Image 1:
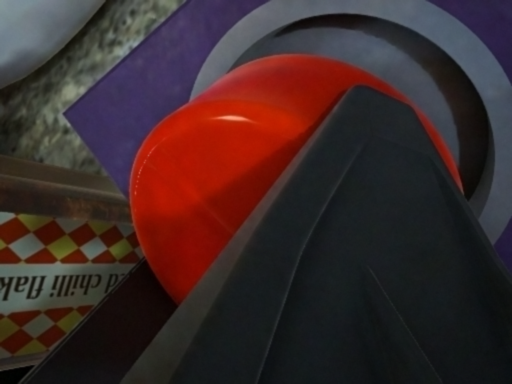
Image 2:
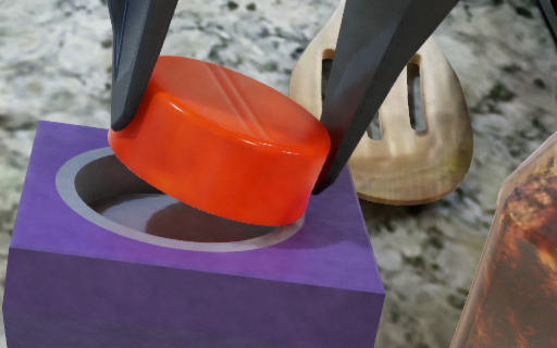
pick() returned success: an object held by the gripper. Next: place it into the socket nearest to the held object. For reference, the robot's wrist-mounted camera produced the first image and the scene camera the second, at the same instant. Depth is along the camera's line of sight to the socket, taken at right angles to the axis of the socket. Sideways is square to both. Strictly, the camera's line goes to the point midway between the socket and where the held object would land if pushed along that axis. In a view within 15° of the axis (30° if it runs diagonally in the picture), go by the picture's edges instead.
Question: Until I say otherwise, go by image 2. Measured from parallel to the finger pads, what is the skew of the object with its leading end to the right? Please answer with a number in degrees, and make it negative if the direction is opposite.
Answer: 1

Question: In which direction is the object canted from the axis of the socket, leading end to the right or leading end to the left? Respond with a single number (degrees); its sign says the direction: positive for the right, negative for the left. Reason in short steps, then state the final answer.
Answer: Leading end at (206, 172)
20 mm back along its center line: (234, 106)
If it were straight, that would be at (218, 103)
The difference has a component of 16.1 px to the right
At about 3.77 px/mm, that's 16.1 / 3.77 = 4.3 mm
Its back end leans asin(4.3 / 20) = 12° that way, so its leading end points to the left
Answer: -12

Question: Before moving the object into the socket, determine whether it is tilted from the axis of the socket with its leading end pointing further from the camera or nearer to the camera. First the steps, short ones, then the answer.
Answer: If it were straight, the object would be seen about 68° from end-on
It's seen about 70° from end-on
Its back end leans 70 - 68 = 2° further from the camera, so its leading end points nearer to the camera
Answer: nearer

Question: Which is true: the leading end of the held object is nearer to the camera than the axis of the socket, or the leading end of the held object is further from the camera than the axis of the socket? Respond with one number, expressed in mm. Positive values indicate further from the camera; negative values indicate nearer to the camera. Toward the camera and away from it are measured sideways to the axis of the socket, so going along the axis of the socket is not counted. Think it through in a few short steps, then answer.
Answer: Image 2: leading end at (206, 172), socket at (181, 194)
Image 1: leading end at (310, 197), socket at (336, 165)
Let g be the gap along the axis, d the offset away from image 2's camera, and s the offset to the right in image 2
s ≈ 5.7 mm
In image 2 it looks 6.9 mm out along the axis: 0.92 g + 0.4 d = 6.9
In image 1 it looks -1.6 mm across the axis (right is positive): 0.81 d - 0.58 s = -1.6
Solving: g = 6.6 mm, d = 2.1 mm
Answer: 2.1
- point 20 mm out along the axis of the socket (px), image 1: (314, 206)
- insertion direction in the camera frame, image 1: [0.32, -0.39, 0.86]
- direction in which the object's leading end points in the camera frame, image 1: [0.47, -0.50, 0.73]
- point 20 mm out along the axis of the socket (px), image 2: (192, 125)
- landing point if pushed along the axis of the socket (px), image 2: (203, 194)
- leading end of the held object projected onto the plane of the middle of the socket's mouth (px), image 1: (317, 184)

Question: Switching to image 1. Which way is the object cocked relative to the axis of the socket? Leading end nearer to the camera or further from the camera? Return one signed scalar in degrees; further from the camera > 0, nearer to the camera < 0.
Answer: -12

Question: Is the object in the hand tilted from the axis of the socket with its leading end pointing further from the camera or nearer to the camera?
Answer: nearer
